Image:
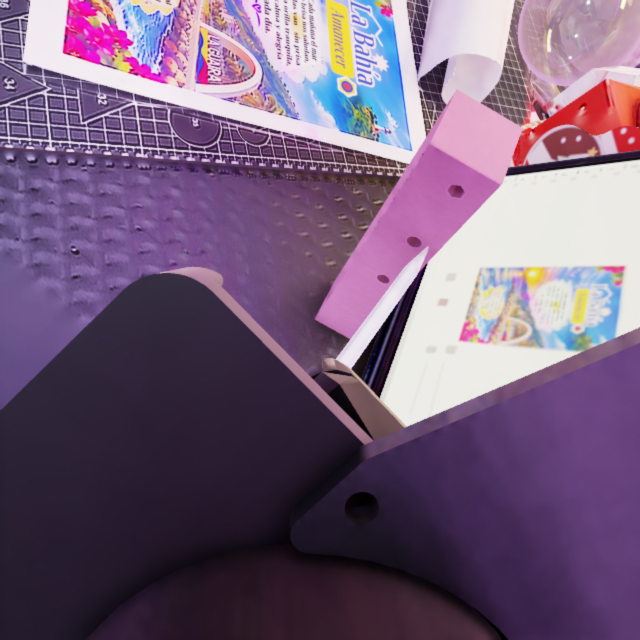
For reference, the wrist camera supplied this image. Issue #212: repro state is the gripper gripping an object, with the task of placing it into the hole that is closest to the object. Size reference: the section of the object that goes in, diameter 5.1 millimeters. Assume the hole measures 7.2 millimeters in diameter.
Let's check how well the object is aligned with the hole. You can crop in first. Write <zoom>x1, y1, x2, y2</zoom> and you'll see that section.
<zoom>390, 200, 490, 300</zoom>
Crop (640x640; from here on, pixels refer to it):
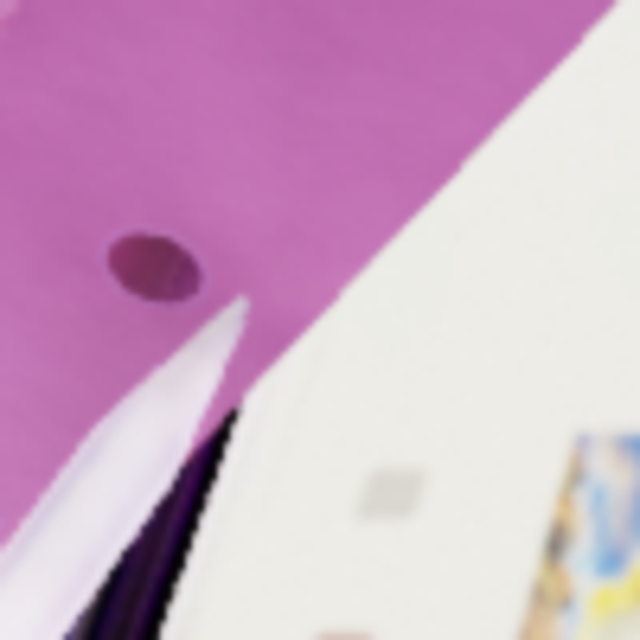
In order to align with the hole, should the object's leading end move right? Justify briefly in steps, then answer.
Leading end at (243, 303), hole at (154, 268)
Gap along the axis ≈ 0.6 mm
Pushed straight in, it lands at (246, 297)
Its miss has a component of 95.6 px right
Scale that way ≈ 14.09 px/mm
Offset = 95.6 / 14.09 = 6.8 mm
Final answer: no
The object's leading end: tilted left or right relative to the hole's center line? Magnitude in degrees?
8° right
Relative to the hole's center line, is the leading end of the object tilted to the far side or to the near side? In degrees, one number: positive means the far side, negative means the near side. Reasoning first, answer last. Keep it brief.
If it were straight, the object would be seen about 50° from end-on
It's seen about 40° from end-on
Its tail end leans 50 - 40 = 10° to the near side, so its leading end points to the far side
Final answer: 10
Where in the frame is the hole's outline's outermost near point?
(167, 238)
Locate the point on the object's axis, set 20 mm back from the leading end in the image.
(128, 462)
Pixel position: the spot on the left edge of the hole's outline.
(108, 249)
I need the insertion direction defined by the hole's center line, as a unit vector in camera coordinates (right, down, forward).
[0.41, -0.79, 0.45]
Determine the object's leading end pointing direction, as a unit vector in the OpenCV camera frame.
[0.52, -0.62, 0.59]
